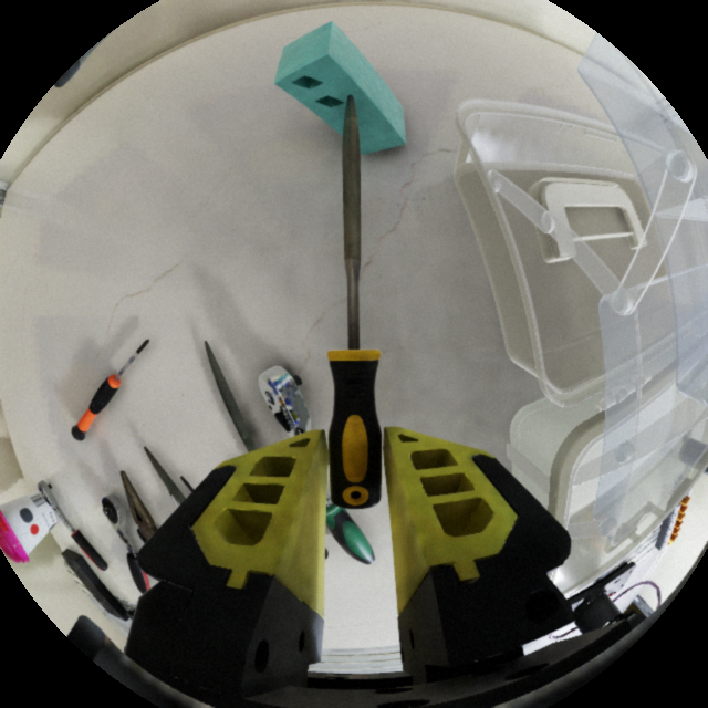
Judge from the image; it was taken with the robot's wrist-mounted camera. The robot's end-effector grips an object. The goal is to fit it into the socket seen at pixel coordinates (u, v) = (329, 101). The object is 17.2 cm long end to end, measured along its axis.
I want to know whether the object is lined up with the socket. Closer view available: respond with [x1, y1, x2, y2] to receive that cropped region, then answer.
[300, 60, 420, 180]
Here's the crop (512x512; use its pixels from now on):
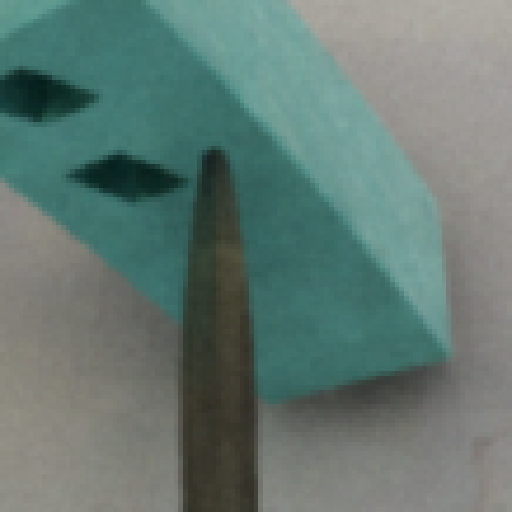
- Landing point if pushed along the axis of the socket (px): (215, 136)

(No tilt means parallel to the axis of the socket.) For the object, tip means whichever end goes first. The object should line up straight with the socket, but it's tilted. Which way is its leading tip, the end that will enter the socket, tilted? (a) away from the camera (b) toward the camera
a

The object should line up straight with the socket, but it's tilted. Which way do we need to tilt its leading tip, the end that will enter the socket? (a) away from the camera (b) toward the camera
b

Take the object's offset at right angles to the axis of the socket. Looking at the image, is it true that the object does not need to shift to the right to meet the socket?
Yes

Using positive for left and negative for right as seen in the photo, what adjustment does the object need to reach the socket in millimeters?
+9.4 mm
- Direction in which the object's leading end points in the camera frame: [-0.01, -1.00, -0.03]
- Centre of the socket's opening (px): (127, 178)
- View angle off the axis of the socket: 44 degrees

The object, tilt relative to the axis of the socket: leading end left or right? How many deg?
Left, 1 degree

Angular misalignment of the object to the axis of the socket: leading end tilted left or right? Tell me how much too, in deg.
Left, 1 degree

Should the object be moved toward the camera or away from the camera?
away from the camera
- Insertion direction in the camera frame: [0.01, -0.99, -0.11]
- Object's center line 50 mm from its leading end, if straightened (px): (209, 508)
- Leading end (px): (215, 151)
